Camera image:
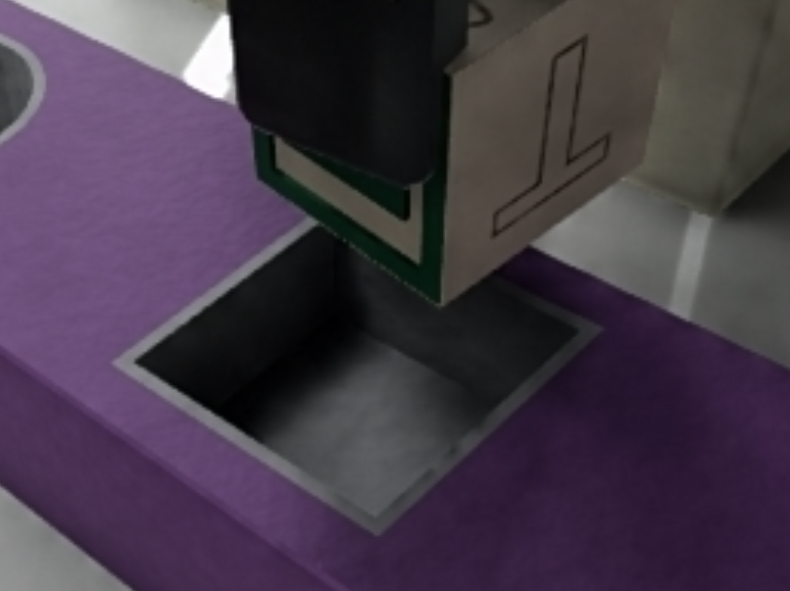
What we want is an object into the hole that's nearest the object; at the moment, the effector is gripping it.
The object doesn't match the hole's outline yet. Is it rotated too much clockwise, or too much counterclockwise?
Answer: It's rotated too much clockwise.
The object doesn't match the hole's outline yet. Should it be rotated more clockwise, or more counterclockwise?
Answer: It should be rotated more counterclockwise.
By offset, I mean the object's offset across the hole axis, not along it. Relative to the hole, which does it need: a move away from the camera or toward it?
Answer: toward
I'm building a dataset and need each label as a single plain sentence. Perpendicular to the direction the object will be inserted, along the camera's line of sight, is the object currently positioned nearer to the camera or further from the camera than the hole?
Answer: It is positioned further from the camera.
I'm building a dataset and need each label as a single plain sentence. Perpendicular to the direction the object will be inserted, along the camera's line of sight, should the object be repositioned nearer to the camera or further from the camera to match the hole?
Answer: It should be repositioned nearer to the camera.
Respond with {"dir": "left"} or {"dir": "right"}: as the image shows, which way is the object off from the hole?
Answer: {"dir": "right"}
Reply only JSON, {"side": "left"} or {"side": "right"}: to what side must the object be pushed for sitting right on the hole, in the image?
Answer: {"side": "left"}
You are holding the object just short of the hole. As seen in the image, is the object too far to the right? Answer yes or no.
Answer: Yes
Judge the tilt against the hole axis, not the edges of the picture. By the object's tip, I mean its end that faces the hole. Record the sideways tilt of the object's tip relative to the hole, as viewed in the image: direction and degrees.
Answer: Right, 2.2°
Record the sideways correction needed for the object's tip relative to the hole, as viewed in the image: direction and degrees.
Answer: Left, 2.2°
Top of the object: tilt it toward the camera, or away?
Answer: Away
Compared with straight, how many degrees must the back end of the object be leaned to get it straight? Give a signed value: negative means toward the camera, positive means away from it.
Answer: +5.2°
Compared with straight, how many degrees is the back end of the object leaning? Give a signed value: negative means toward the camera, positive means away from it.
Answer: -5.2°
